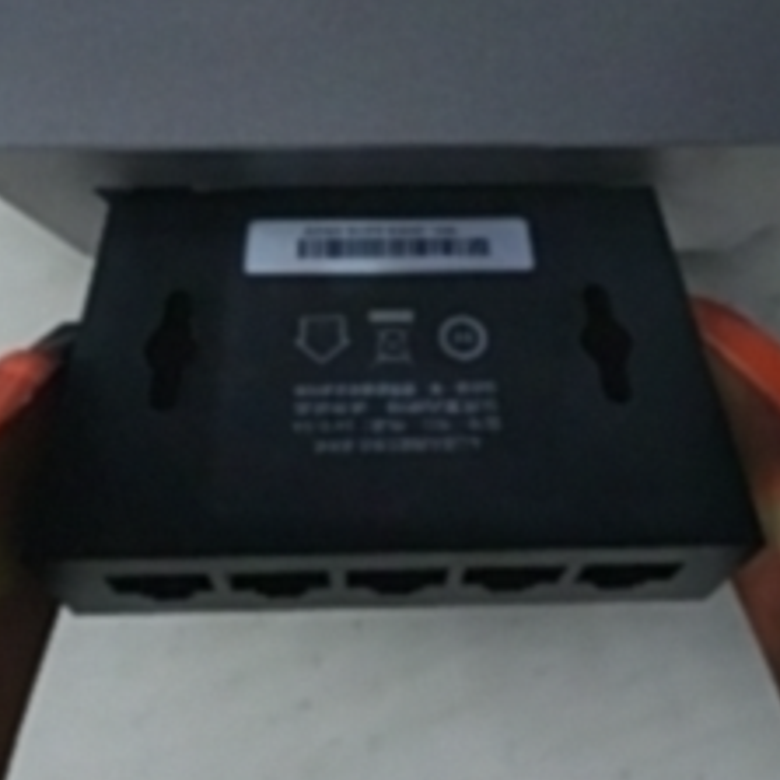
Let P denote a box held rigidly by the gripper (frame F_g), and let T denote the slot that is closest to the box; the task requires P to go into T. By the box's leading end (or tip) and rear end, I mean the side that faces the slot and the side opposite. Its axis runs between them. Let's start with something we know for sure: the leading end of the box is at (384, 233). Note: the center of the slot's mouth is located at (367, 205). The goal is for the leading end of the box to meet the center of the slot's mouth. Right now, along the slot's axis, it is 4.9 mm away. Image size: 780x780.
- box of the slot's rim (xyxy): [89, 182, 639, 225]
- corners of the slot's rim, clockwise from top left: (89, 187), (639, 182), (596, 220), (130, 225)
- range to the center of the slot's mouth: 13.5 cm
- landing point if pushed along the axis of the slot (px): (383, 204)
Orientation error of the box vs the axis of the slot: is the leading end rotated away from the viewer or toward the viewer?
away
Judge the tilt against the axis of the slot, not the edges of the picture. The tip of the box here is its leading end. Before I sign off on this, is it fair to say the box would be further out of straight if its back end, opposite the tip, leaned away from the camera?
No
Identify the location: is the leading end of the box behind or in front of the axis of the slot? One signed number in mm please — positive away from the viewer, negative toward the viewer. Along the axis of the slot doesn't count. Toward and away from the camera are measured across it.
0
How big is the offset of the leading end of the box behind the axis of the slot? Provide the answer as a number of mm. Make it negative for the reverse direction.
0
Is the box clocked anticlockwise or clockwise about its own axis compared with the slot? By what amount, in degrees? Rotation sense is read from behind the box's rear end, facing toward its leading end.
1° anticlockwise
